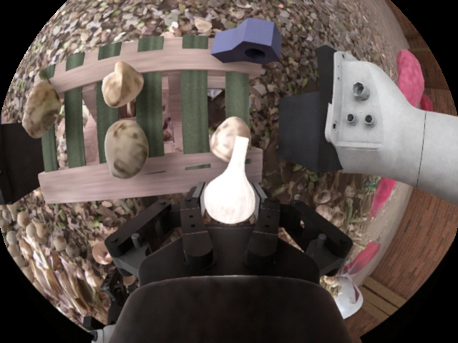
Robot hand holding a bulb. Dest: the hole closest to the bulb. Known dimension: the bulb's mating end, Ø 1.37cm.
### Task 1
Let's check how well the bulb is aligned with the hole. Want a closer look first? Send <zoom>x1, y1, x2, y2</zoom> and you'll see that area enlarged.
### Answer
<zoom>180, 0, 380, 200</zoom>
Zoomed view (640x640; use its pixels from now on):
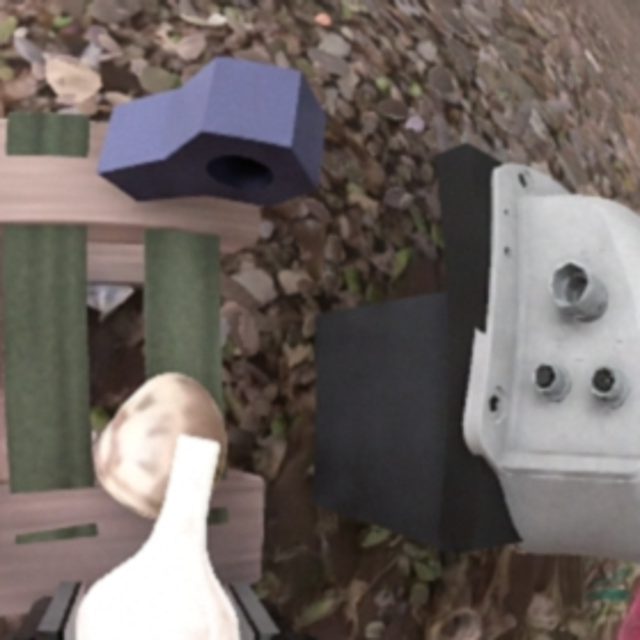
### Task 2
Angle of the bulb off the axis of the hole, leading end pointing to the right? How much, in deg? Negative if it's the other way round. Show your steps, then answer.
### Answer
Leading end at (199,438)
50 mm back along its center line: (163,615)
If it were straight, that would be at (164,616)
The difference has a component of 1.2 px to the left
At about 3.58 px/mm, that's 1.2 / 3.58 = 0.3 mm
Its back end leans asin(0.3 / 50) = 0° that way
=> 0
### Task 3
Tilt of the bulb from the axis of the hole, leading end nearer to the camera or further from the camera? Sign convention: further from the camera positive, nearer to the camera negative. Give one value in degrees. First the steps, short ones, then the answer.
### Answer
Leading end at (199,438)
50 mm back along its center line: (163,615)
If it were straight, that would be at (164,616)
The difference has a component of 0.7 px further from the camera
At about 1.18 px/mm, that's 0.7 / 1.18 = 0.6 mm
Its back end leans asin(0.6 / 50) = 1° that way, so its leading end points nearer to the camera
=> -1
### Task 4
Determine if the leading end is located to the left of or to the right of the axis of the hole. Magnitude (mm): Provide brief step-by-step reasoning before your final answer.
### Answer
Leading end at (199,438), hole at (239,173)
Gap along the axis ≈ 78.5 mm
Pushed straight in, it lands at (247,174)
Its miss has a component of 7.9 px to the right
Scale that way ≈ 3.59 px/mm
Offset = 7.9 / 3.59 = 2.2 mm
=> Right, 2.2 mm
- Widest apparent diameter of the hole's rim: 69 px
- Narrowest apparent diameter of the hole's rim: 32 px
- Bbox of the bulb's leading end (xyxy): [178, 433, 220, 442]
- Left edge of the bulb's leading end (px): (178,433)
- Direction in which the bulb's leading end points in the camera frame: [0.19, -0.96, -0.22]
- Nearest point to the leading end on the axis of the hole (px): (191,436)
